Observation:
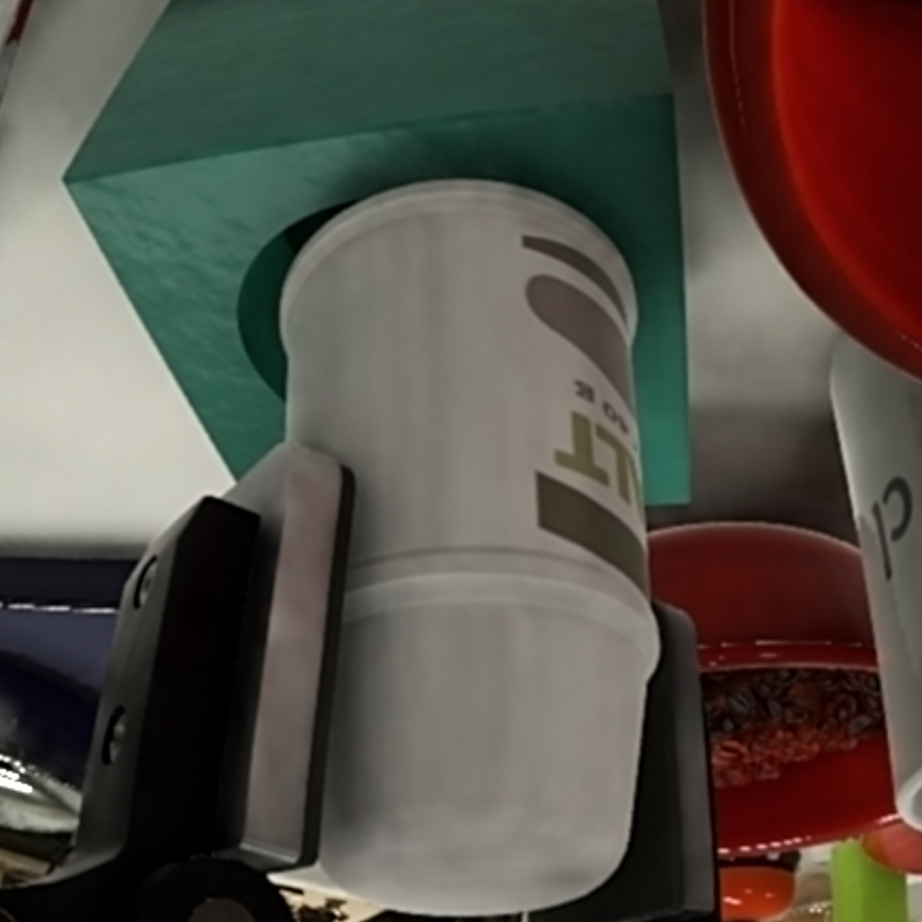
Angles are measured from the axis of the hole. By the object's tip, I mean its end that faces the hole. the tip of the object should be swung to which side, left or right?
right

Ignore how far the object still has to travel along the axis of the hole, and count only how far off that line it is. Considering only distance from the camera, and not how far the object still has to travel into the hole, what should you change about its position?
Move it farther from the camera

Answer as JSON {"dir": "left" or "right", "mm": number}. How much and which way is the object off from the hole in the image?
{"dir": "right", "mm": 5.0}

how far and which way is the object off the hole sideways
5.0 mm right
